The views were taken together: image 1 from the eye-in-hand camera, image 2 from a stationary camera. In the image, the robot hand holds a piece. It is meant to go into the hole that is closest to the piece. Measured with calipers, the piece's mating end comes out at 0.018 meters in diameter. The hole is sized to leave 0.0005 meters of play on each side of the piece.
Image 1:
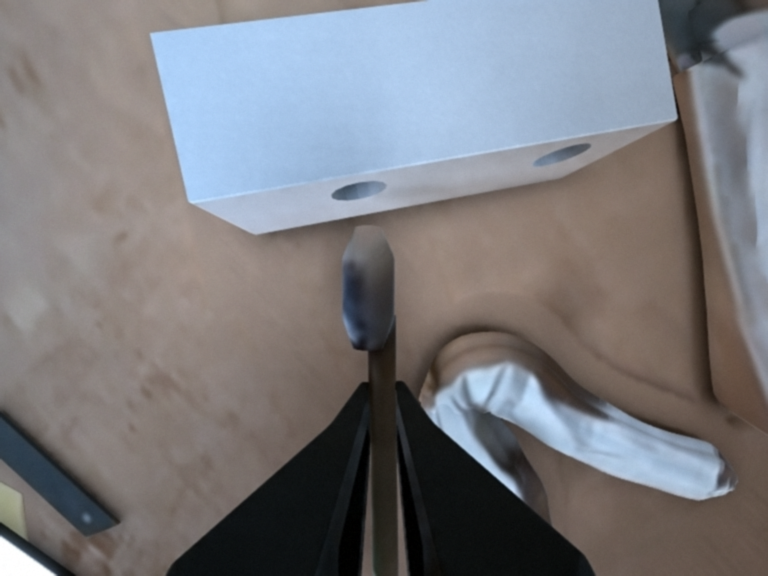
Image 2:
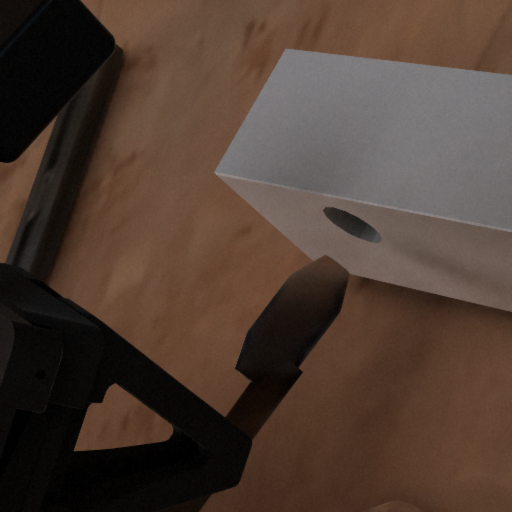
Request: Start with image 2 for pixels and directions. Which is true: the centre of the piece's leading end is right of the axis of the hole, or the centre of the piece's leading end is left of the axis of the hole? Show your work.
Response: Leading end at x=337, y=264, hole at x=352, y=225
Gap along the axis ≈ 12.1 mm
Pushed straight in, it lands at x=357, y=228
Its miss has a component of 5.4 px right
Scale that way ≈ 3.52 px/mm
Offset = 5.4 / 3.52 = 1.5 mm
So: right

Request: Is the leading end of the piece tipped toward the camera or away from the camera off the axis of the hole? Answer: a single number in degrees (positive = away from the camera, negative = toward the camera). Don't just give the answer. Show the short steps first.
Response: If it were straight, the piece would be seen about 75° from end-on
It's seen about 83° from end-on
Its back end leans 83 - 75 = 8° away from the camera, so its leading end points toward the camera
So: -8

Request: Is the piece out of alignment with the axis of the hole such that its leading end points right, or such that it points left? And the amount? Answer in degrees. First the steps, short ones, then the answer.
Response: Leading end at x=337, y=264
30 mm back along its center line: x=274, y=349
If it were straight, that would be at x=286, y=354
The difference has a component of 13.8 px left
At about 3.56 px/mm, that's 13.8 / 3.56 = 3.9 mm
Its back end leans asin(3.9 / 30) = 7° that way, so its leading end points right
So: right, 7°

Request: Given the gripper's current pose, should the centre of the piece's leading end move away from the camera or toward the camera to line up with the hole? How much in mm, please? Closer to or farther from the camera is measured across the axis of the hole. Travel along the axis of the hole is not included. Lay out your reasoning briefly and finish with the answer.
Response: Image 2: leading end at x=337, y=264, hole at x=352, y=225
Image 1: leading end at x=368, y=227, hole at x=359, y=191
Let g be the gap along the axis, d the offset away from image 2's camera, and s the offset to the right in image 2
s ≈ 1.5 mm
In image 2 it looks 11.8 mm out along the axis: 0.96 g + 0.28 d = 11.8
In image 1 it looks 0.5 mm across the axis (right is positive): -0.8 d + 0.6 s = 0.5
Solving: g = 12.1 mm, d = 0.5 mm
So: toward, 0.5 mm
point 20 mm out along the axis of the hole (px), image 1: x=371, y=250
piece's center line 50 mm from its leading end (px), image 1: x=370, y=372
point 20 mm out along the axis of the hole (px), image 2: x=319, y=284
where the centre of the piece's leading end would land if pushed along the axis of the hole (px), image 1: x=361, y=192
